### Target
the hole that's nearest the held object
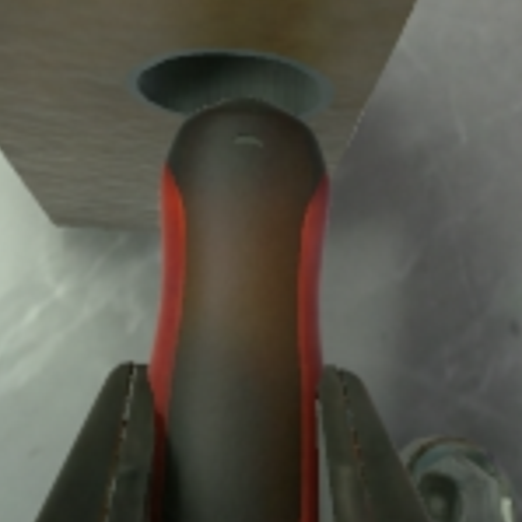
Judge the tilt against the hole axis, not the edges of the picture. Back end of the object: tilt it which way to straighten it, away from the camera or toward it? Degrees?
Toward the camera, 6°
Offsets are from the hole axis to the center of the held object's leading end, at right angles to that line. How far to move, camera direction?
2.3 mm toward the camera.
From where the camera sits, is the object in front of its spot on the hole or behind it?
behind
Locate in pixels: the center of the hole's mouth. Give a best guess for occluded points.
(230, 90)
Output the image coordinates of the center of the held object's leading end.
(248, 105)
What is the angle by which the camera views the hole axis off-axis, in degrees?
70°
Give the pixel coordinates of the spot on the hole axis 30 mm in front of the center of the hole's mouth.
(216, 371)
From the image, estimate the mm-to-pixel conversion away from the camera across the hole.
2.9
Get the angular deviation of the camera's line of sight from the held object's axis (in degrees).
77°
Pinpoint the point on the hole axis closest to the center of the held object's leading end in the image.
(229, 97)
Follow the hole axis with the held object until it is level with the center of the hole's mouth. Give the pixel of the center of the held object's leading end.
(248, 98)
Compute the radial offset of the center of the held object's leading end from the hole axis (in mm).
3.3 mm
